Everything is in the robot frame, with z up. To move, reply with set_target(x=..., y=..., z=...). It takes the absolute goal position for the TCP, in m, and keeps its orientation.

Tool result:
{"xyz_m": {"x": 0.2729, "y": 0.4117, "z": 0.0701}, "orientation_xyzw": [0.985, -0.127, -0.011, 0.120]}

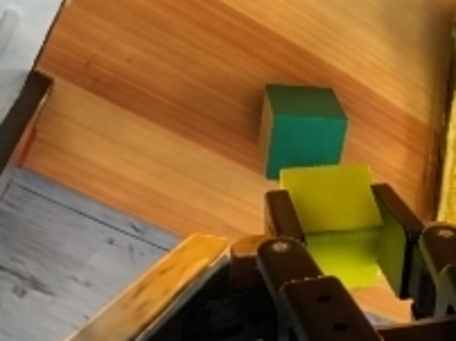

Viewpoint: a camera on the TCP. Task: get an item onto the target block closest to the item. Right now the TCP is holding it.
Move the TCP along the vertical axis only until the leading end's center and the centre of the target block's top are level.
set_target(x=0.2729, y=0.4117, z=0.0418)
